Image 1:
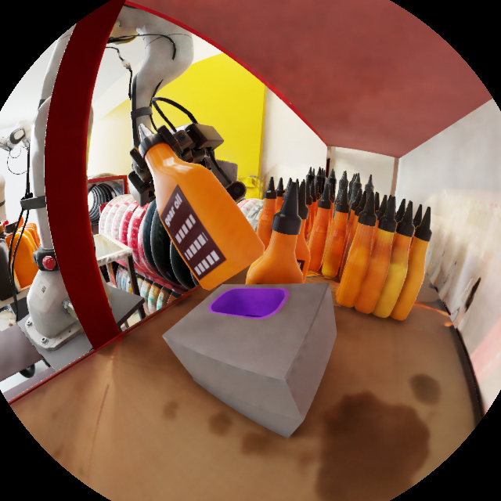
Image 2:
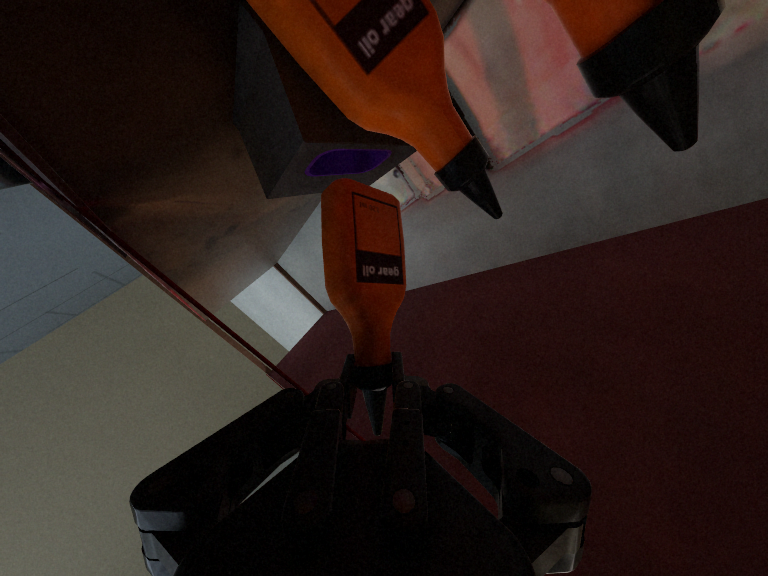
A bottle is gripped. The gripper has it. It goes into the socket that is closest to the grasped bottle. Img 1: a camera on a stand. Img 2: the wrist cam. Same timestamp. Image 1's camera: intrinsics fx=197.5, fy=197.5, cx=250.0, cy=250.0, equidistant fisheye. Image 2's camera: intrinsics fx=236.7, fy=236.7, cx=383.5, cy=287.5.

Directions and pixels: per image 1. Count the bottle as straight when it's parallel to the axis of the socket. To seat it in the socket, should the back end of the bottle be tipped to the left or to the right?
right
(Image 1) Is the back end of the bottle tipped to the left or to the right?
left
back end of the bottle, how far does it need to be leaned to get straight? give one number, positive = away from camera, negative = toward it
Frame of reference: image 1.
-18°
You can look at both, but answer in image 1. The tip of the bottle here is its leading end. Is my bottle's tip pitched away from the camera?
No.
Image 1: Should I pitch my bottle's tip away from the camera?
Yes.
